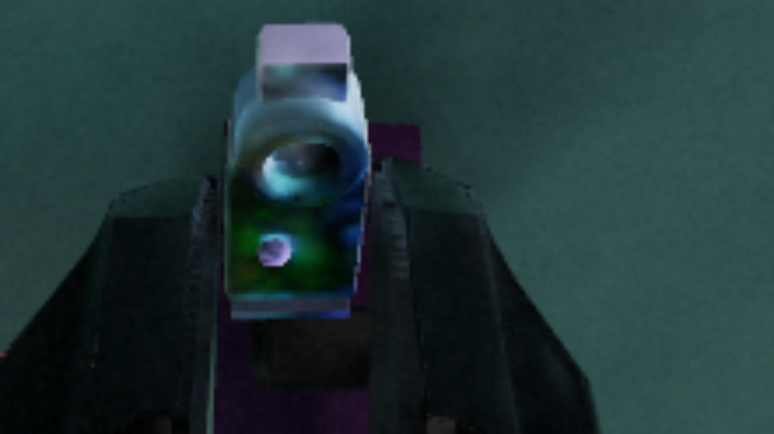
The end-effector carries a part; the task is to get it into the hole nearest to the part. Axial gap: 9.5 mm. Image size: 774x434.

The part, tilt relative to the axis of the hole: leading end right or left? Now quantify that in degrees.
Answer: Left, 1°
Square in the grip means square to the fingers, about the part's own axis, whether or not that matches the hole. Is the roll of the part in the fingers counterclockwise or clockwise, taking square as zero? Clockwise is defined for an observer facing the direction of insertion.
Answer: Counterclockwise
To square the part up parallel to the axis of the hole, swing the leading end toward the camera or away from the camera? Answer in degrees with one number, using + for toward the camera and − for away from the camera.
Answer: 1
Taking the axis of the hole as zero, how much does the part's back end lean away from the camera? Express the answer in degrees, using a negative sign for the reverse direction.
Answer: -1
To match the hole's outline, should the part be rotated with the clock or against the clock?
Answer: with
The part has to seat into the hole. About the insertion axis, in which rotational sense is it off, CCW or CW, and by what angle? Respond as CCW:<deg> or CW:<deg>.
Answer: CCW:3
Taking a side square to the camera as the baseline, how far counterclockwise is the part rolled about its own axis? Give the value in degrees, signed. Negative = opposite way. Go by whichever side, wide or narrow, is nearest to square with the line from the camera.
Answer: 7
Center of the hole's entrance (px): [330, 346]
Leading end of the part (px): [288, 287]
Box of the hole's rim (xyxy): [264, 311, 397, 383]
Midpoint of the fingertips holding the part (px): [297, 191]
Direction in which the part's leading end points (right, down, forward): [-0.04, 0.76, 0.65]
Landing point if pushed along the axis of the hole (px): [285, 345]
